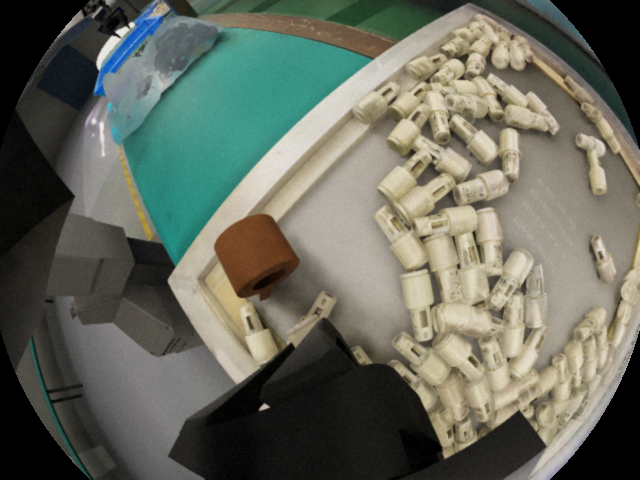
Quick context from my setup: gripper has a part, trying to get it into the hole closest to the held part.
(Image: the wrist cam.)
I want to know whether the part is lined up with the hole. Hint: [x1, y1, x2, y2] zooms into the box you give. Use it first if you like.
[220, 230, 320, 330]
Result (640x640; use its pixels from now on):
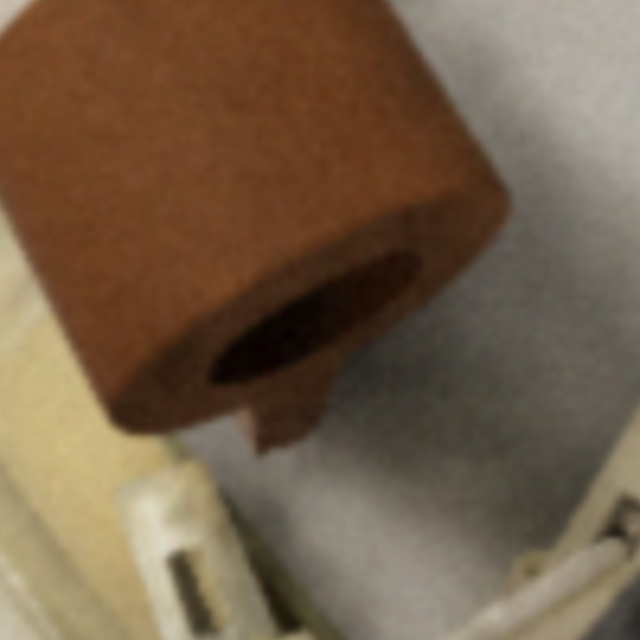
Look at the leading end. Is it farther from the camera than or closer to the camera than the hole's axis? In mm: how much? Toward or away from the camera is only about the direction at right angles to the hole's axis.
Can't tell exactly from this view: probably between 11.0 mm closer and 1.0 mm closer. A closer look or another angle would help.
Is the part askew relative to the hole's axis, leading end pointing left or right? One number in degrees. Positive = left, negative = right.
0
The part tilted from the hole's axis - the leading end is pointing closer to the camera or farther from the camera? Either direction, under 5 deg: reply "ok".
ok
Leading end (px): (517, 591)
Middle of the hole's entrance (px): (317, 320)
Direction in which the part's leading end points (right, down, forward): [-0.55, -0.79, 0.26]
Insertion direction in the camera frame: [-0.55, -0.80, 0.26]
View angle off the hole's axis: 77 deg
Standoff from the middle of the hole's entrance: 29.2 mm
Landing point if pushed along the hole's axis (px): (335, 298)
